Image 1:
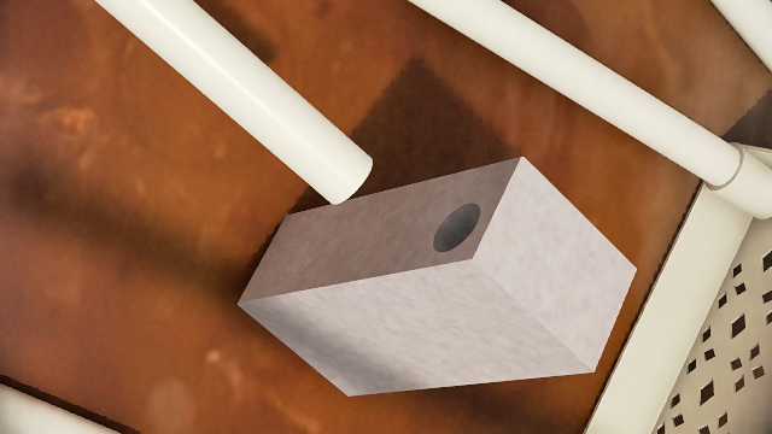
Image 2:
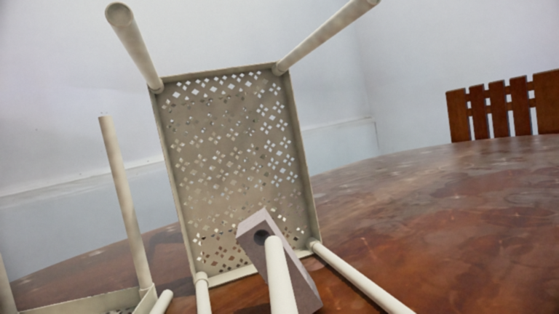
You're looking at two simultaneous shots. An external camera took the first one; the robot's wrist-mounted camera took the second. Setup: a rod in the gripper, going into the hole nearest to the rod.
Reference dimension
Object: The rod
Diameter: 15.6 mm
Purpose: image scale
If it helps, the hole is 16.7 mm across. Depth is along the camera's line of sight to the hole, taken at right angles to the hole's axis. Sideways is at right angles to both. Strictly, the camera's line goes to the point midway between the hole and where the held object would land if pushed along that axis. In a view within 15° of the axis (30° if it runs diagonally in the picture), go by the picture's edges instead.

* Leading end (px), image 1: (351, 181)
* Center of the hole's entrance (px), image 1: (456, 227)
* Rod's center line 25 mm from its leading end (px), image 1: (281, 119)
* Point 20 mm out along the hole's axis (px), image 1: (407, 182)
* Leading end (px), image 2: (273, 243)
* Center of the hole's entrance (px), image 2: (261, 237)
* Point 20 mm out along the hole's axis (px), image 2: (262, 244)
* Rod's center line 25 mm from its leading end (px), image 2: (275, 256)
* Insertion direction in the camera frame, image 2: [-0.07, -0.07, 1.00]
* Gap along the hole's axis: 34.7 mm
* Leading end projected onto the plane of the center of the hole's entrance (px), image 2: (271, 231)
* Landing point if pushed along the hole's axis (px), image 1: (439, 261)
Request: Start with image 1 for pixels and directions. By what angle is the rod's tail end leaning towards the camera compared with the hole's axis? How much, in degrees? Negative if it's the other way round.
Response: -5
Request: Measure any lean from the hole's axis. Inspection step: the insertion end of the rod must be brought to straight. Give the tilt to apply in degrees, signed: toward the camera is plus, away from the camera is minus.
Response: -5°
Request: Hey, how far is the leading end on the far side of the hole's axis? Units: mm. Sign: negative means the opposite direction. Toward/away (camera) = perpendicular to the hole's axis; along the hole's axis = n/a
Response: -6.0
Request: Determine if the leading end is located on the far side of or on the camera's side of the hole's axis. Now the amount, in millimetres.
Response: 6.0 mm to the camera's side
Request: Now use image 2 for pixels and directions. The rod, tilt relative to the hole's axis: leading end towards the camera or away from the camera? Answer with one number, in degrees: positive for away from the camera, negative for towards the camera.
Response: -5
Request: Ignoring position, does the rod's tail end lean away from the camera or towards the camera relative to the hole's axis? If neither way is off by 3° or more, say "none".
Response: Away
